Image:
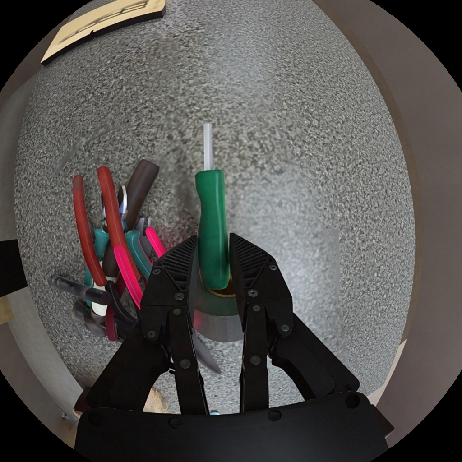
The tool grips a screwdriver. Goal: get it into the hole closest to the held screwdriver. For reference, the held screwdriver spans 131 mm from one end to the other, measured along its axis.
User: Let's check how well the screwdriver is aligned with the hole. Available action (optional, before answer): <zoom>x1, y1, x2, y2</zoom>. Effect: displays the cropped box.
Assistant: <zoom>140, 170, 290, 320</zoom>
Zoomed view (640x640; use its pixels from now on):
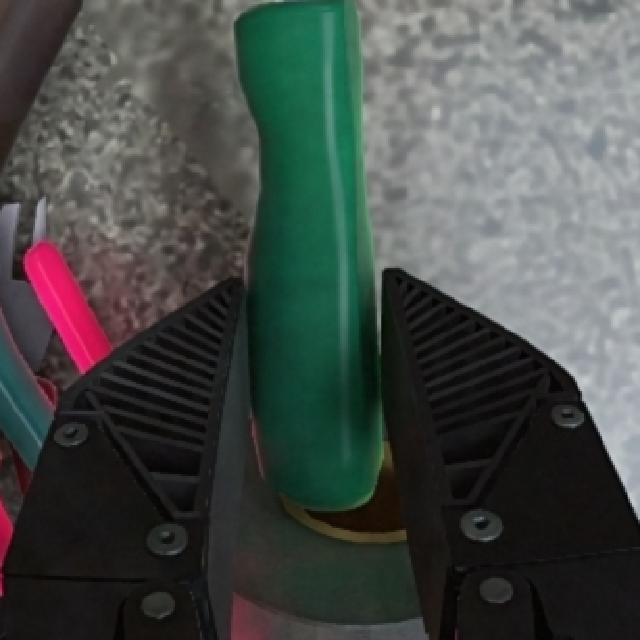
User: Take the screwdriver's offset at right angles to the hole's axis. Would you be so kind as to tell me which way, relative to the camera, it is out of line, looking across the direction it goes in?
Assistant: Toward the camera
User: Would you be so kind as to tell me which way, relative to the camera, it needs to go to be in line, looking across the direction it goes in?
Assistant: Away from the camera
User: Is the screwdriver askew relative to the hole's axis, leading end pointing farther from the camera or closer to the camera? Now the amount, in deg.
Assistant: Closer, 12°
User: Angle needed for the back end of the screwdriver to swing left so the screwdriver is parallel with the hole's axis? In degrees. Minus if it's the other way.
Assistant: -1
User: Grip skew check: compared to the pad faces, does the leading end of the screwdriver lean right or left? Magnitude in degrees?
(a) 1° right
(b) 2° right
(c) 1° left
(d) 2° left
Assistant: b
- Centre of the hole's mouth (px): [363, 487]
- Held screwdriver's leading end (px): [329, 497]
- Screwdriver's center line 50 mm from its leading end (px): [312, 255]
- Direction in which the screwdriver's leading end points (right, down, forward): [0.04, 0.97, 0.25]
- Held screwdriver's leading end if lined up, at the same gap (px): [363, 481]
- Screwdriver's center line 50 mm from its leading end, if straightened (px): [315, 276]
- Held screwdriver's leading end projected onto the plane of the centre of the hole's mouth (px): [330, 504]
